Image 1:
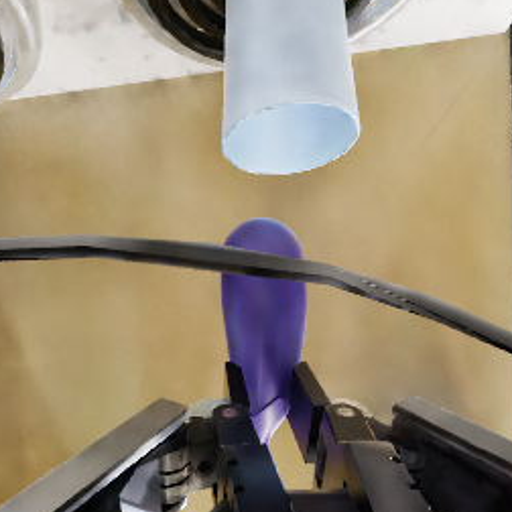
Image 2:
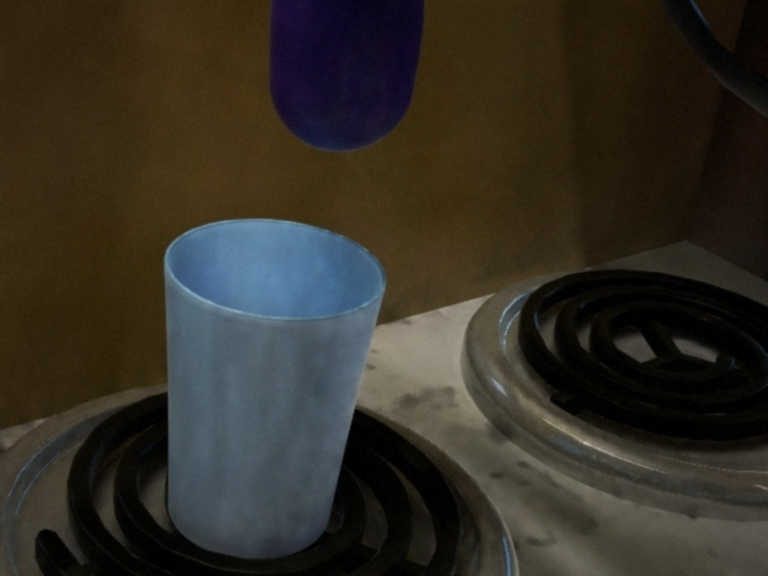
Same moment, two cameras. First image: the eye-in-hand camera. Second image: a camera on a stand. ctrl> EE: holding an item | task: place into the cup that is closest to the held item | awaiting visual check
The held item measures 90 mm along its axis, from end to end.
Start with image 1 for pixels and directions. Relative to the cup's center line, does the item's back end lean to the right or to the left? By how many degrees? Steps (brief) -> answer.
Leading end at [258, 218]
50 mm back along its center line: [264, 356]
If it were straight, that would be at [265, 356]
The difference has a component of 1.3 px to the left
At about 2.72 px/mm, that's 1.3 / 2.72 = 0.5 mm
Its back end leans asin(0.5 / 50) = 1° that way, so its leading end points to the right
So: 1° left
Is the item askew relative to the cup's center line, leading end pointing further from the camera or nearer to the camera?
nearer
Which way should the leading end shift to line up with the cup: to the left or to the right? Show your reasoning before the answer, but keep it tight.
Leading end at [258, 218], cup at [289, 143]
Gap along the axis ≈ 25.8 mm
Pushed straight in, it lands at [255, 146]
Its miss has a component of 34.0 px to the left
Scale that way ≈ 2.83 px/mm
Offset = 34.0 / 2.83 = 12.0 mm
So: right
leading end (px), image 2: [336, 149]
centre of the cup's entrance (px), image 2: [276, 265]
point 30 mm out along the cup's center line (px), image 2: [291, 137]
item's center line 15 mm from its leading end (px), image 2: [340, 81]
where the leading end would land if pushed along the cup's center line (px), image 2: [322, 257]
